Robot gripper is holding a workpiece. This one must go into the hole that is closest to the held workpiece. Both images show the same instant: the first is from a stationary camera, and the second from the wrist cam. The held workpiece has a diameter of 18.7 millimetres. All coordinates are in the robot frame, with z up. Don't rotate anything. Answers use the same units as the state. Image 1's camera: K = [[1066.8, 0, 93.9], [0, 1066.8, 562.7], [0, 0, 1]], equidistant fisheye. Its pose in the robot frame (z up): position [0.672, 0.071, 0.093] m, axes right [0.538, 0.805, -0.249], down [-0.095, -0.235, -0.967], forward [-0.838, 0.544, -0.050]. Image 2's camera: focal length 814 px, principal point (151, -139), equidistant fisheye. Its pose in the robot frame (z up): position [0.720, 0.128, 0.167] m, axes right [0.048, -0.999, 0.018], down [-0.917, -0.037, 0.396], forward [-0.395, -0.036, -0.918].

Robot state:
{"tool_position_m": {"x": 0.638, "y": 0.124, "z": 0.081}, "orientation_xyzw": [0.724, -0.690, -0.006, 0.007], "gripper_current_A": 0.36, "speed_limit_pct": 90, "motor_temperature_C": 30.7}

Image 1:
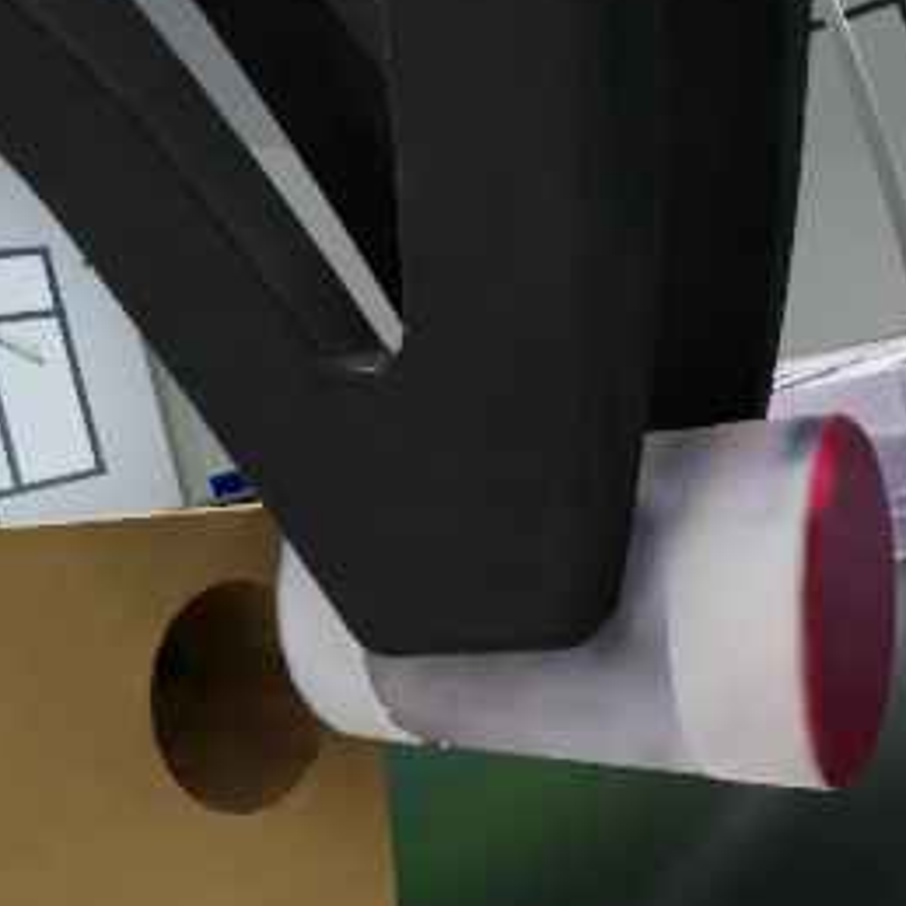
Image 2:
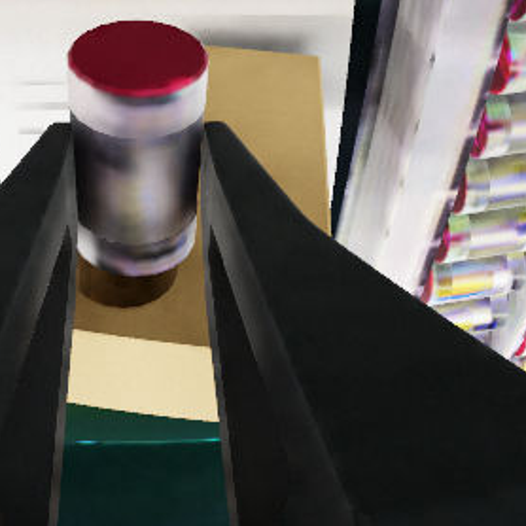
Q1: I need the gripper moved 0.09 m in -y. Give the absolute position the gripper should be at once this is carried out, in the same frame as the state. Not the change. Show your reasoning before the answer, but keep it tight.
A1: Now at {"x": 0.638, "y": 0.124, "z": 0.081}
Move by {"x": 0.000, "y": -0.090, "z": 0.000}
x: 0.638 + 0.000 = 0.638
y: 0.124 - 0.090 = 0.034
z: 0.081 + 0.000 = 0.081
Answer: {"x": 0.638, "y": 0.034, "z": 0.081}
